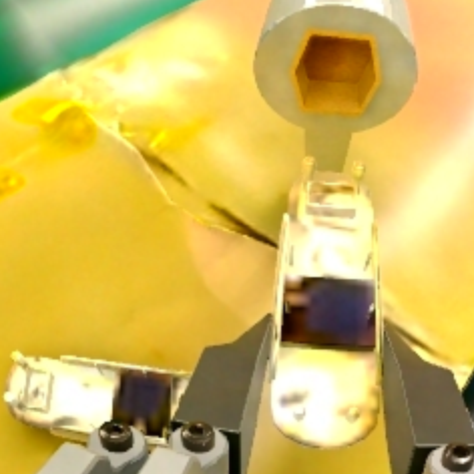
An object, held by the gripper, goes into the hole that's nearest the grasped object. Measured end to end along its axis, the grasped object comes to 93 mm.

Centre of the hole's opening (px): (335, 75)
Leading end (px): (331, 173)
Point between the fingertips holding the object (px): (327, 325)
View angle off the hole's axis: 37°
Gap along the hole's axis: 28 mm
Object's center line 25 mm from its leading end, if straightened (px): (329, 231)
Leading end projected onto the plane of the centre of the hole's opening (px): (333, 120)

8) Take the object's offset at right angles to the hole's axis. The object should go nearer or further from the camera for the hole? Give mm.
Nearer, 22 mm.

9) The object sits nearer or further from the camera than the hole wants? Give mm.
Further, 22 mm.

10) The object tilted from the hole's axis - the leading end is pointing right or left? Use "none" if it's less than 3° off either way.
none

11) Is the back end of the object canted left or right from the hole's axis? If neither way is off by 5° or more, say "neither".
neither

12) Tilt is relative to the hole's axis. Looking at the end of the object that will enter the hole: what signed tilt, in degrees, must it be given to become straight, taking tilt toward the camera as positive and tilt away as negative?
-2°
